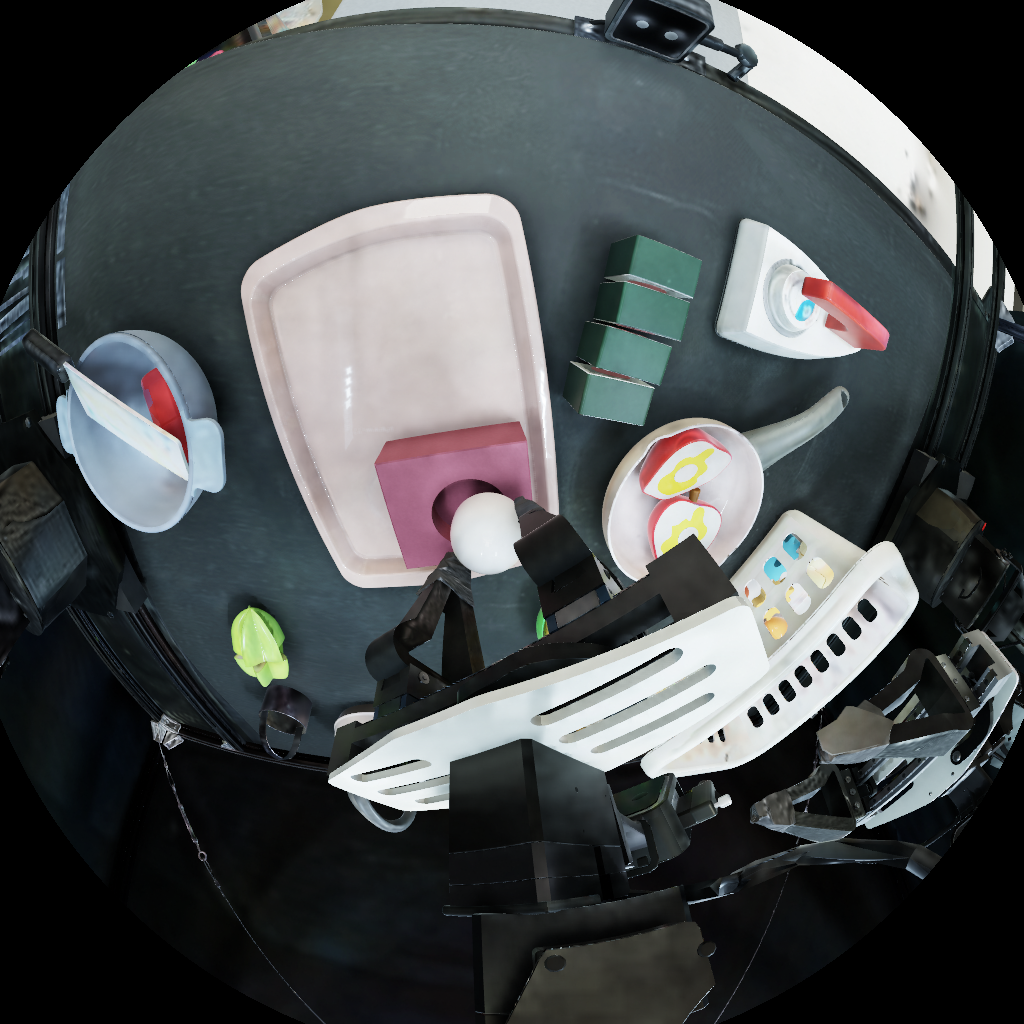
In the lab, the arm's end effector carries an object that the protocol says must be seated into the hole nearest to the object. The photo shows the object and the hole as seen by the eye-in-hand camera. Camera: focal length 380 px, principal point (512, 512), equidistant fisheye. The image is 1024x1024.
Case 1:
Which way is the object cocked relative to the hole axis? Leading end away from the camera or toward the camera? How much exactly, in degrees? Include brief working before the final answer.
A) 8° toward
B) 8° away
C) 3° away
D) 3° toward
If it were straight, the object would be seen about 34° from end-on
It's seen about 26° from end-on
Its back end leans 34 - 26 = 8° toward the camera, so its leading end points away from the camera
Answer: B

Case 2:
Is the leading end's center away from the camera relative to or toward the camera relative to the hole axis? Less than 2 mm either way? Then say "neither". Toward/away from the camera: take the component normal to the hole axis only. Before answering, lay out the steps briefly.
Leading end at (490, 526), hole at (470, 514)
Gap along the axis ≈ 6.6 mm
Pushed straight in, it lands at (489, 520)
Its miss has a component of 6.7 px away from the camera
Scale that way ≈ 1.62 px/mm
Offset = 6.7 / 1.62 = 4.1 mm
Answer: Away

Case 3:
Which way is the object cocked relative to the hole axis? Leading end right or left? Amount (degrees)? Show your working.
Leading end at (490, 526)
30 mm back along its center line: (485, 556)
If it were straight, that would be at (493, 563)
The difference has a component of 7.8 px left
At about 2.25 px/mm, that's 7.8 / 2.25 = 3.5 mm
Its back end leans asin(3.5 / 30) = 7° that way, so its leading end points right
Answer: Right, 7°
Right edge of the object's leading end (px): (528, 526)
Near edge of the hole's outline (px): (468, 478)
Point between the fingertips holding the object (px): (491, 532)
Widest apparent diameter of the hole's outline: 78 px
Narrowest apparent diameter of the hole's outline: 67 px
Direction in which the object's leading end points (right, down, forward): [0.02, -0.40, 0.92]
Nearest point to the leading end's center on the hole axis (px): (471, 521)
